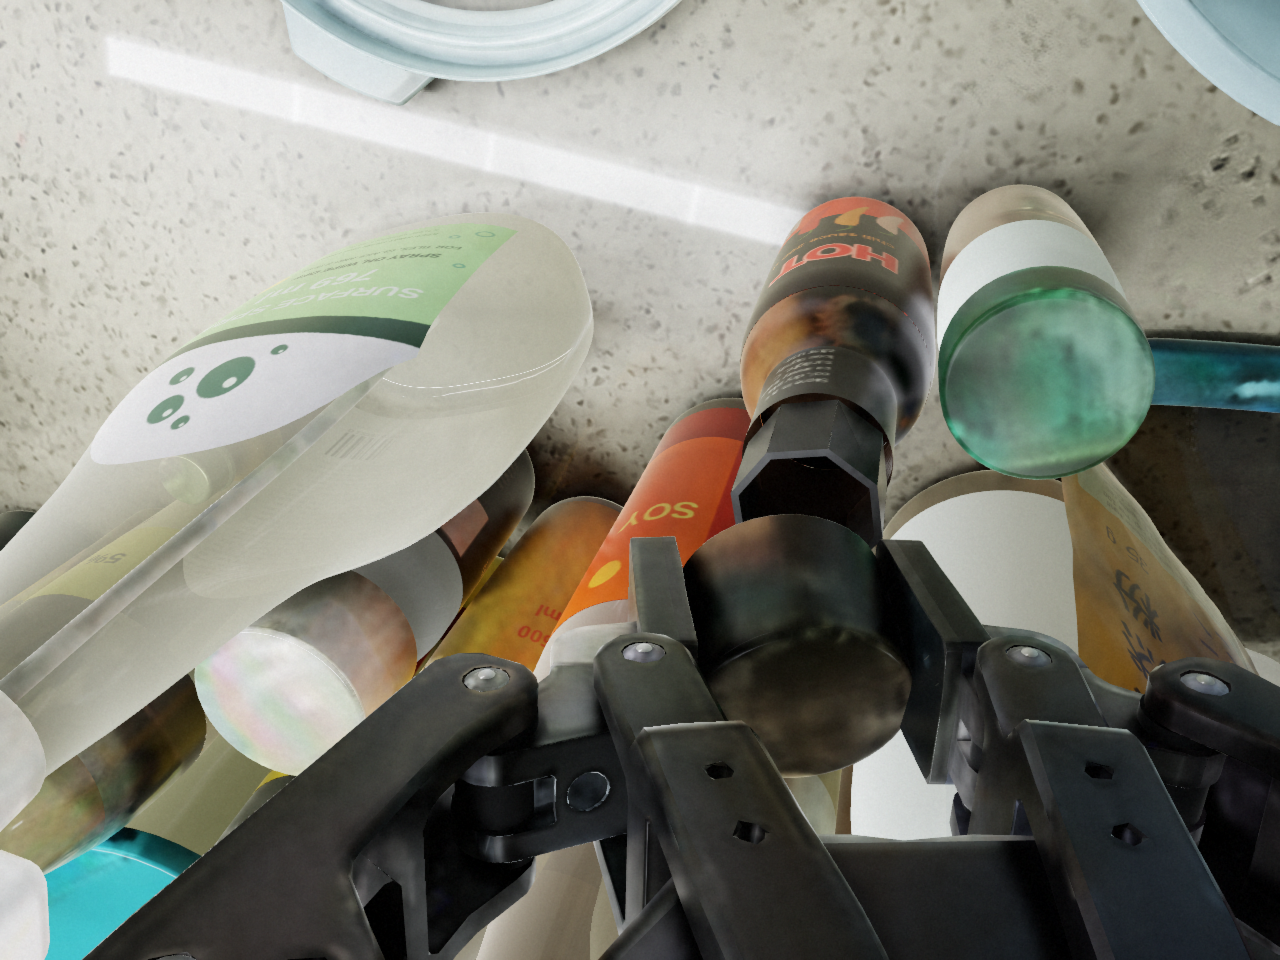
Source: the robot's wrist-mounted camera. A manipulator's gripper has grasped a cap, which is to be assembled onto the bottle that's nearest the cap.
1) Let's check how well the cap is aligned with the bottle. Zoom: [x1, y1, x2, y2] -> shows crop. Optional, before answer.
[630, 390, 1050, 810]
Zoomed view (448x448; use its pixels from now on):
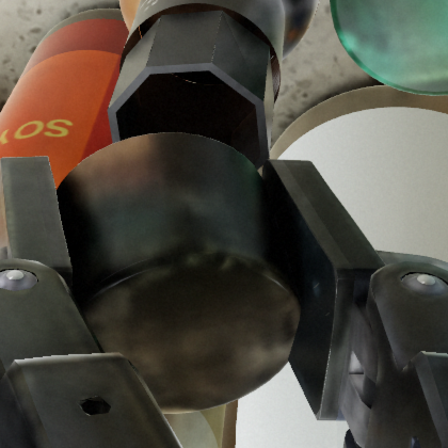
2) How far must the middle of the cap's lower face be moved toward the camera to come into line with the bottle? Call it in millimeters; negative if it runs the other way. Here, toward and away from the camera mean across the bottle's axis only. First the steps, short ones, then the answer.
Leading end at (157, 214), bottle at (187, 133)
Gap along the axis ≈ 23.7 mm
Pushed straight on, it lands at (174, 138)
Its miss has a component of 8.0 px away from the camera
Scale that way ≈ 5.06 px/mm
Offset = 8.0 / 5.06 = 1.6 mm
Answer: 1.6
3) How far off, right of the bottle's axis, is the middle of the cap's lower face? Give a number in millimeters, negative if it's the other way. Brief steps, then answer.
Leading end at (157, 214), bottle at (187, 133)
Gap along the axis ≈ 23.7 mm
Pushed straight on, it lands at (174, 138)
Its miss has a component of 11.6 px left
Scale that way ≈ 5.93 px/mm
Offset = 11.6 / 5.93 = 2.0 mm
Answer: -2.0
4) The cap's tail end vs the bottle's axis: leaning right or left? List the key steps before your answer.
Leading end at (157, 214)
20 mm back along its center line: (176, 316)
If it were straight, that would be at (138, 295)
The difference has a component of 41.5 px right
At about 7.33 px/mm, that's 41.5 / 7.33 = 5.7 mm
Its tail end leans asin(5.7 / 20) = 17° that way, so its leading end points left
Answer: right
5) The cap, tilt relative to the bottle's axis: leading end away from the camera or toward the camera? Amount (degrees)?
toward, 9°
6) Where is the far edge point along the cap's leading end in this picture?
(136, 289)
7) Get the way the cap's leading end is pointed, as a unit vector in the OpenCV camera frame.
[-0.03, -0.62, 0.78]
